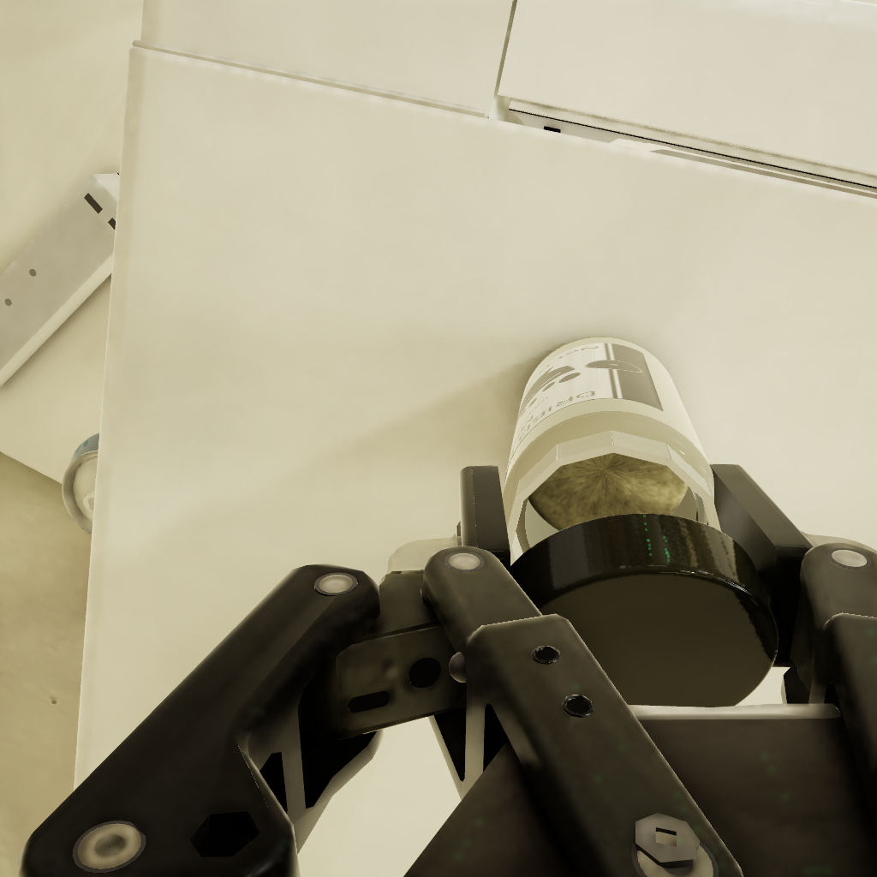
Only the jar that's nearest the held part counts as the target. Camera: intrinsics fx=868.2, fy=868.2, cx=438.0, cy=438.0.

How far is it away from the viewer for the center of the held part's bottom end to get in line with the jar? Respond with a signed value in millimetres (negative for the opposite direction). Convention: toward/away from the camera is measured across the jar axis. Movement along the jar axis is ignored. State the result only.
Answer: -6
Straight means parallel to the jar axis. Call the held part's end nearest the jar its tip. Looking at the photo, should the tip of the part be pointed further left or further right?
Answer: It should be pointed further right.
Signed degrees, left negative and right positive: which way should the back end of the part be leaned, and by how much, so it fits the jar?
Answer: -4°
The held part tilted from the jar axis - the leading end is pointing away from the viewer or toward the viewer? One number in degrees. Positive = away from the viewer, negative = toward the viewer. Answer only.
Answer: -23
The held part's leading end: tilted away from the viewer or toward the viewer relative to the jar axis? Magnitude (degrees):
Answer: Toward, 23°
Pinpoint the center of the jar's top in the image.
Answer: (612, 548)
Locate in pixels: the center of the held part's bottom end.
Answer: (623, 606)
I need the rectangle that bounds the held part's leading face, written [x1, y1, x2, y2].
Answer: [492, 512, 758, 684]
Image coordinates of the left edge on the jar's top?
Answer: (505, 556)
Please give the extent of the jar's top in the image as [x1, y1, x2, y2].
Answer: [506, 446, 724, 642]
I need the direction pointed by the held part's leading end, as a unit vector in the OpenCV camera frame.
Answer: [0.00, -0.64, 0.77]
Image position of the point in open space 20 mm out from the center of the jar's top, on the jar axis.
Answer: (618, 602)
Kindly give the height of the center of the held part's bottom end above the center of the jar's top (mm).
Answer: 11 mm
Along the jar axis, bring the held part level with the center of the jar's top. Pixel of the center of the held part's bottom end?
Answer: (620, 577)
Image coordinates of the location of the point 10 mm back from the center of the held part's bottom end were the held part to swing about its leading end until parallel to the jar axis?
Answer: (627, 637)
